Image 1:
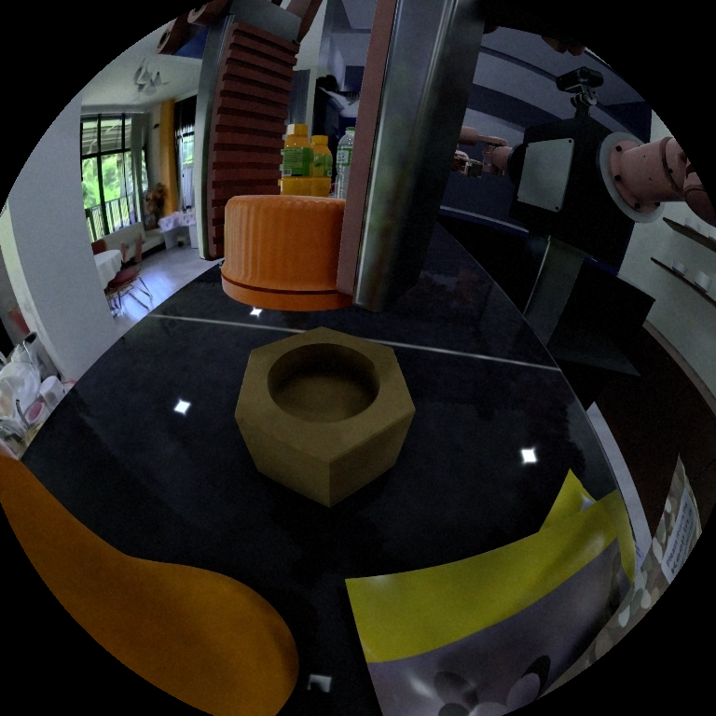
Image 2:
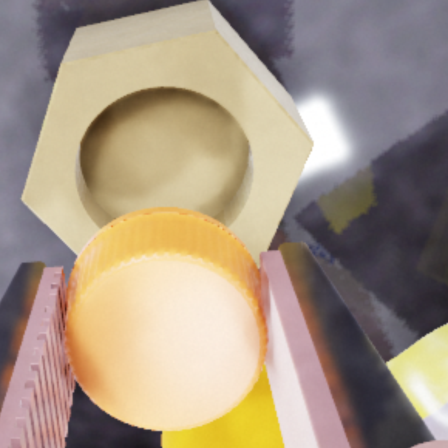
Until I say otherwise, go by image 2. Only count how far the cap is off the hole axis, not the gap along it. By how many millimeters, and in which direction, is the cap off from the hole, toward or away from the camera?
9.1 mm away from the camera
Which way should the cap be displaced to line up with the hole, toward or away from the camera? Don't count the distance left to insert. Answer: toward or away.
toward
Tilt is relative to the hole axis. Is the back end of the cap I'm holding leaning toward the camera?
Yes.
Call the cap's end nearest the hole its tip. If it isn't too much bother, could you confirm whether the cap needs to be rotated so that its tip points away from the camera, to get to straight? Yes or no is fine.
No
